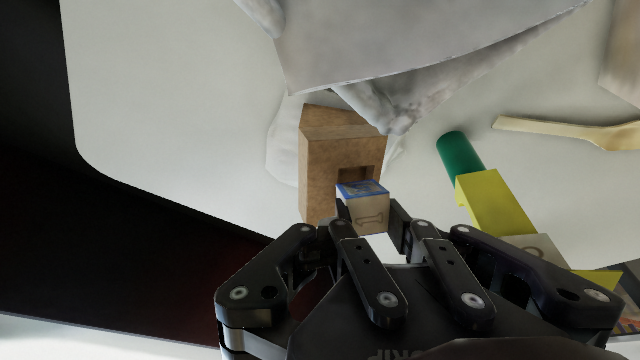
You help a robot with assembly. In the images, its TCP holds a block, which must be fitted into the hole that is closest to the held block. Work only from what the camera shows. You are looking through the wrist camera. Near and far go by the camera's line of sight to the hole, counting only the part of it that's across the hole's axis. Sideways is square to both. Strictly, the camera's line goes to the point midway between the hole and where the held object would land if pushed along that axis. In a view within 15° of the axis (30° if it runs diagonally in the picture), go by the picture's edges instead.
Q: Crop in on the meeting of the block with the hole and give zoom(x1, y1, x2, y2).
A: zoom(290, 160, 410, 280)
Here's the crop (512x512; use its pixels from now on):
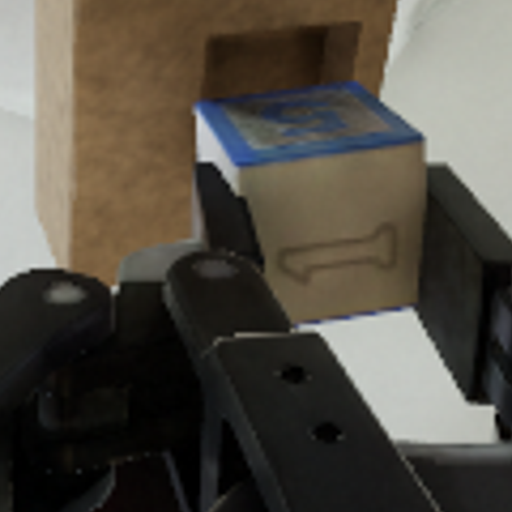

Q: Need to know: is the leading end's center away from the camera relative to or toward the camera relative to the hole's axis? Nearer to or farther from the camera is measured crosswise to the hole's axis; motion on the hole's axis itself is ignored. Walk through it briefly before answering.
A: Leading end at [279, 167], hole at [276, 101]
Gap along the axis ≈ 12.6 mm
Pushed straight in, it lands at [252, 131]
Its miss has a component of 8.1 px away from the camera
Scale that way ≈ 3.99 px/mm
Offset = 8.1 / 3.99 = 2.0 mm
Answer: Away

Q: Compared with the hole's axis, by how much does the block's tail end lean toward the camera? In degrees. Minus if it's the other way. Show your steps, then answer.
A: Leading end at [279, 167]
20 mm back along its center line: [314, 212]
If it were straight, that would be at [330, 233]
The difference has a component of 23.3 px toward the camera
At about 4.24 px/mm, that's 23.3 / 4.24 = 5.5 mm
Its tail end leans asin(5.5 / 20) = 16° that way, so its leading end points away from the camera
Answer: 16

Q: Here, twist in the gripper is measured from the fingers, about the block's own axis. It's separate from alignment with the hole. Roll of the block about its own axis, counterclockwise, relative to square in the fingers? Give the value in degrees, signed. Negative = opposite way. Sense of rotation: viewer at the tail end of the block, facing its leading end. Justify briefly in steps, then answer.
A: Across its leading end, its midline runs from [199, 178] to [358, 156]
Square in the fingers, that would run from [199, 170] to [358, 164]
So it's rolled about 6° counterclockwise
Answer: 6

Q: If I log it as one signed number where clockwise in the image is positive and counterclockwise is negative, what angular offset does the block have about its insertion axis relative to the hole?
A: -5°

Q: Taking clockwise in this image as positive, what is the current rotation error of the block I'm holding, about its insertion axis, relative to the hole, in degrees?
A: -5°
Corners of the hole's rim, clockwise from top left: [206, 36], [362, 20], [338, 159], [193, 180]
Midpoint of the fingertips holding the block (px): [313, 220]
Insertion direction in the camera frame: [-0.30, -0.49, 0.82]
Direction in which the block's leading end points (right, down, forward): [-0.14, -0.29, 0.95]
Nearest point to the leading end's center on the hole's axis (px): [305, 136]
